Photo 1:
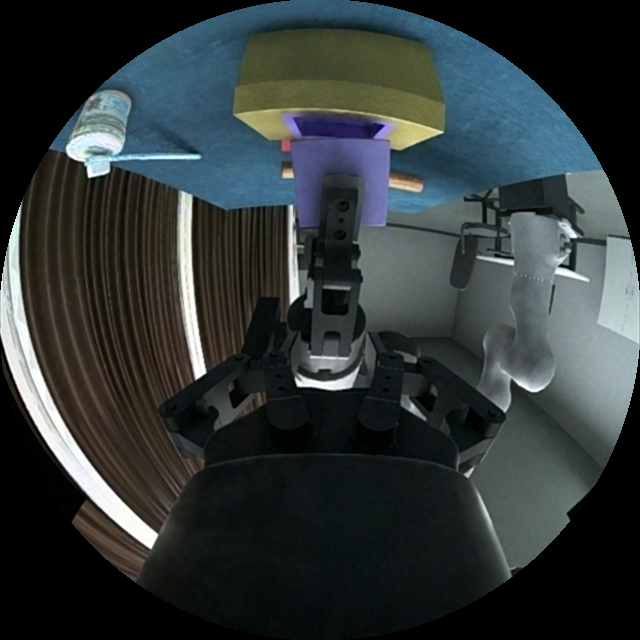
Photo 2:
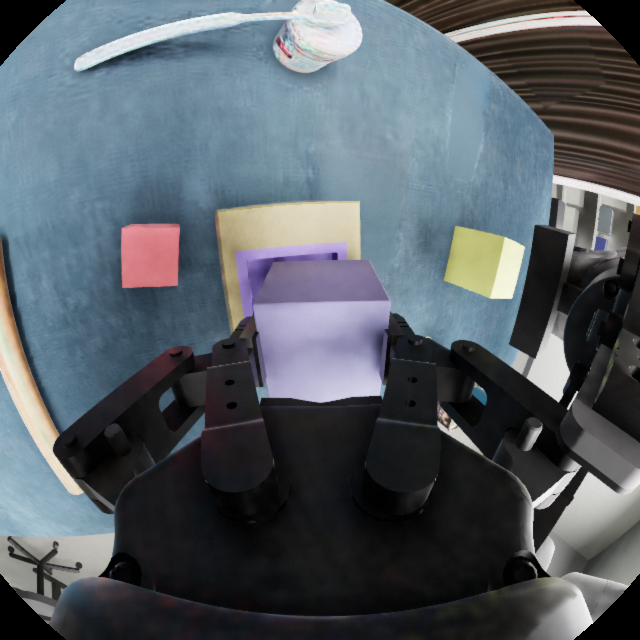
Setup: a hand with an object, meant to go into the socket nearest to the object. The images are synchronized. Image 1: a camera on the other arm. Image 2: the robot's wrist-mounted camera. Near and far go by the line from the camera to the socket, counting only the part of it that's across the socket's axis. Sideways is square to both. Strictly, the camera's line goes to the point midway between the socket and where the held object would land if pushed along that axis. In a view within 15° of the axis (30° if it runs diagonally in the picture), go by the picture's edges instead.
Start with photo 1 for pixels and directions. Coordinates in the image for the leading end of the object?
[338, 138]
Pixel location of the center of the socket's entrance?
[337, 129]
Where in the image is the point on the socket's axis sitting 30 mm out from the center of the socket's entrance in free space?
[334, 170]
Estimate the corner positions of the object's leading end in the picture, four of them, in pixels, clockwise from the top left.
[289, 141], [372, 140], [390, 140], [300, 141]
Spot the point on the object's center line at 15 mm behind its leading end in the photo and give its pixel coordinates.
[339, 161]
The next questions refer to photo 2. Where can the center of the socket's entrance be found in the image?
[295, 299]
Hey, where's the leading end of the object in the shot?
[322, 303]
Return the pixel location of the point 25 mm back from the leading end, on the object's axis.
[322, 326]
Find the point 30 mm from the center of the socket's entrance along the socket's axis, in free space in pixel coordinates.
[303, 318]
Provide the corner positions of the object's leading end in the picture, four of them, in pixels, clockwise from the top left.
[273, 261], [369, 259], [365, 340], [281, 342]
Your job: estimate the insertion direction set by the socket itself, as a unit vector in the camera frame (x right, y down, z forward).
[-0.20, -0.38, 0.90]
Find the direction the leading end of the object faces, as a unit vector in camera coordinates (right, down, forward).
[0.00, -0.49, 0.87]
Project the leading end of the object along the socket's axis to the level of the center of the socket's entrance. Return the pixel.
[318, 297]
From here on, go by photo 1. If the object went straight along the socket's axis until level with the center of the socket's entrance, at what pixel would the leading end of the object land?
[339, 124]
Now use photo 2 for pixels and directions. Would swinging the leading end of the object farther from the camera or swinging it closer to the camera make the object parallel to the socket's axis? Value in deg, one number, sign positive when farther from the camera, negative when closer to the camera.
1
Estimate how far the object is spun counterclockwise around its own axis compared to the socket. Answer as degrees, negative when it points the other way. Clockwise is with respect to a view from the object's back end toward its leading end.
0
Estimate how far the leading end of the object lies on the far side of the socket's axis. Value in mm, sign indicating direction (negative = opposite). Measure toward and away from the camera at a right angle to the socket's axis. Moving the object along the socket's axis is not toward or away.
5.8
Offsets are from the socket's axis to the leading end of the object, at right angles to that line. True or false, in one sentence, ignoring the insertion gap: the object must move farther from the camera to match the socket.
False, it must not move farther from the camera.
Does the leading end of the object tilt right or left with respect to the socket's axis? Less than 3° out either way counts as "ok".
right
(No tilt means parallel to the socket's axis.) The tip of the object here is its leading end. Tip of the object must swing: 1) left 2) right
1
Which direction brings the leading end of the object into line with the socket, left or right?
left
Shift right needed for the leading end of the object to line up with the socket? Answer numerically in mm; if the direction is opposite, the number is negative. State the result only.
-12.3
